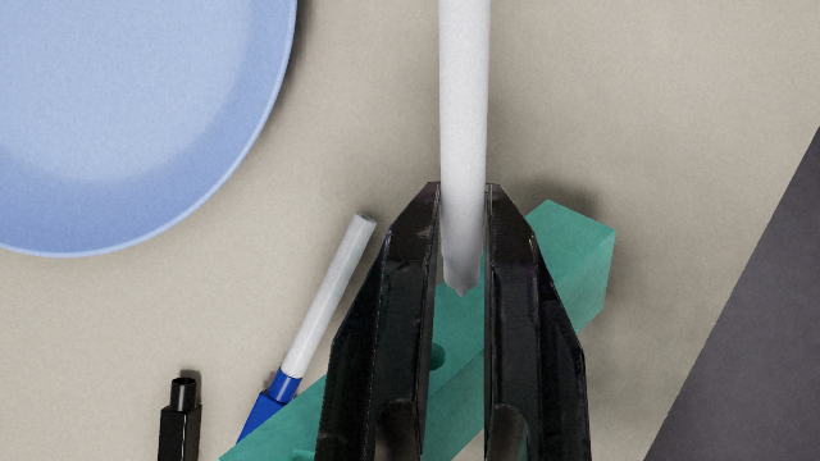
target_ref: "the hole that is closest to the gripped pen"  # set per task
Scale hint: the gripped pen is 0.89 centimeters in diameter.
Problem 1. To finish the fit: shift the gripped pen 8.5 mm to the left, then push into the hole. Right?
Not yet. Swing the gripped pen's tail end 4 degrees further from the camera, pivoting on its leading end. Then make that move, and push it straight in.
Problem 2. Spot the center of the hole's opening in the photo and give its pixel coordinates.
[426, 356]
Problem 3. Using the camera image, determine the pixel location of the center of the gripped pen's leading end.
[461, 295]
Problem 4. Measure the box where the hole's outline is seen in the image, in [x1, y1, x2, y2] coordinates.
[406, 341, 446, 371]
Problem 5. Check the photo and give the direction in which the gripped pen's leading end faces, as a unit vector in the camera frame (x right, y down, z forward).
[0.04, 0.74, 0.67]
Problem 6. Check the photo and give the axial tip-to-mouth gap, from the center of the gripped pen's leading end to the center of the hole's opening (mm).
20.6
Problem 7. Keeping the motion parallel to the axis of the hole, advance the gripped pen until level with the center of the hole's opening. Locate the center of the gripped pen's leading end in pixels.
[461, 356]
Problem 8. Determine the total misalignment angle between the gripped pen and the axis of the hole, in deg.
4
